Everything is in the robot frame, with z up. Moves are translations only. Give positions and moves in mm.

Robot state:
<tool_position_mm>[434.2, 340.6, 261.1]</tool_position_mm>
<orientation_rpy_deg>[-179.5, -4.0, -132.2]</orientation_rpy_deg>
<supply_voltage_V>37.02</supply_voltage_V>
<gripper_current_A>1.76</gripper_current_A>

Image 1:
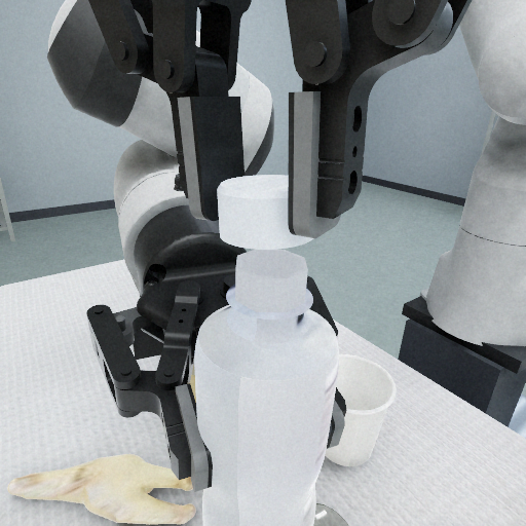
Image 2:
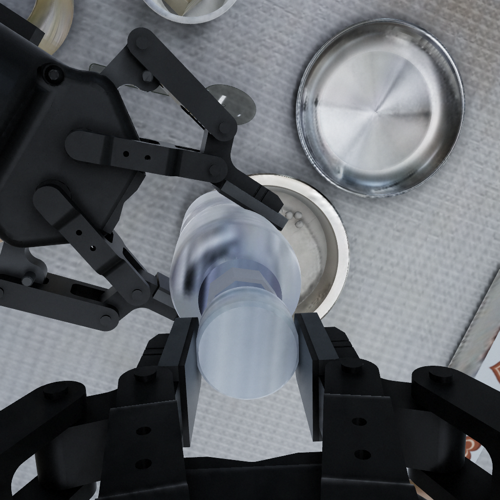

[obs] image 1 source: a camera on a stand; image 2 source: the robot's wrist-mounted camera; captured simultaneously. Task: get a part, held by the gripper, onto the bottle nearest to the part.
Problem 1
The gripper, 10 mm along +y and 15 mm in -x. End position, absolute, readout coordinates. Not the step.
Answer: [419.2, 350.6, 261.1]
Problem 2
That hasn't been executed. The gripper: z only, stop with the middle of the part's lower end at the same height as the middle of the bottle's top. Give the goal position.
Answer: [434.2, 340.6, 249.7]
